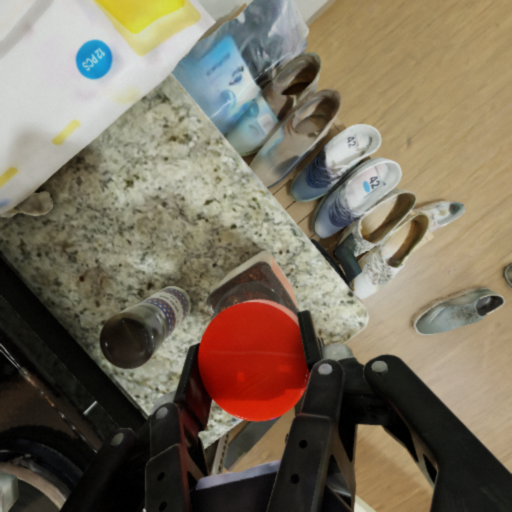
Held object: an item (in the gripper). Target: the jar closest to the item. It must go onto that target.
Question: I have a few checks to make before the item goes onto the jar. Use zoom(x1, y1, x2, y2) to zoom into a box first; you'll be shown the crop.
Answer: zoom(140, 250, 350, 460)
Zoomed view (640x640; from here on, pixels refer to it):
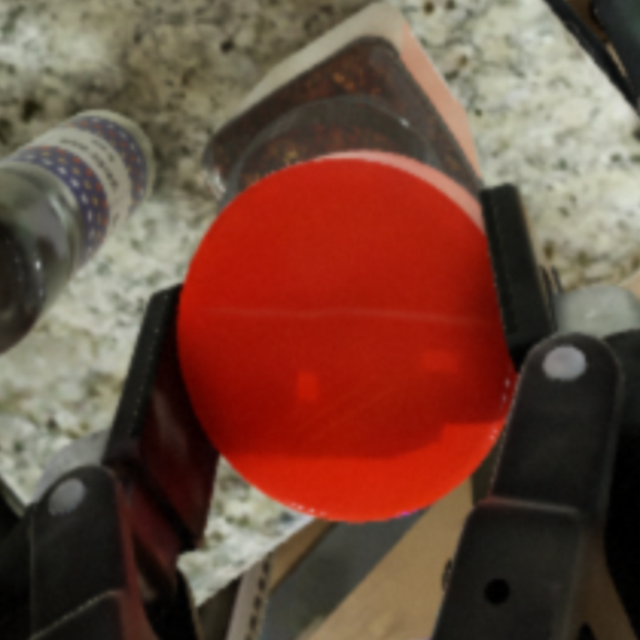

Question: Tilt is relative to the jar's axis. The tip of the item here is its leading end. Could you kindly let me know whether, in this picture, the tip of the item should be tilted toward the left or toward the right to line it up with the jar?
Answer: The tip should be tilted toward the left.

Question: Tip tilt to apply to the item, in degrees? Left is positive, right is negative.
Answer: +11°

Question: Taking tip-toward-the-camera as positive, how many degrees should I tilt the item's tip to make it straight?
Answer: 11 degrees

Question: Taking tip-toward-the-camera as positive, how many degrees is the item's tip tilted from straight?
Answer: -11 degrees

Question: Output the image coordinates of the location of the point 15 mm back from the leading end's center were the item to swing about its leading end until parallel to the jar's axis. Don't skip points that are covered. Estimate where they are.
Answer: [360, 348]

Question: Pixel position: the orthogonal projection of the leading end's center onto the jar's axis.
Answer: [317, 299]

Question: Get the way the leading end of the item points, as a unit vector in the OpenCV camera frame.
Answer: [0.21, 0.11, 0.97]

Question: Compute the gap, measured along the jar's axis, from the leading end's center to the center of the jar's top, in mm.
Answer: 30.0

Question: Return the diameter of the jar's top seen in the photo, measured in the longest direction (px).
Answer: 239

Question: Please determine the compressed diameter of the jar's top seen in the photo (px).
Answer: 227

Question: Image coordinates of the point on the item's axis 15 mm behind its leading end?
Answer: [347, 326]

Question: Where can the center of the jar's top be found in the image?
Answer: [331, 239]

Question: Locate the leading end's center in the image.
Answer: [365, 308]

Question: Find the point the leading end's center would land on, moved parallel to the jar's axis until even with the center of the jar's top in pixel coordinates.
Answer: [373, 247]
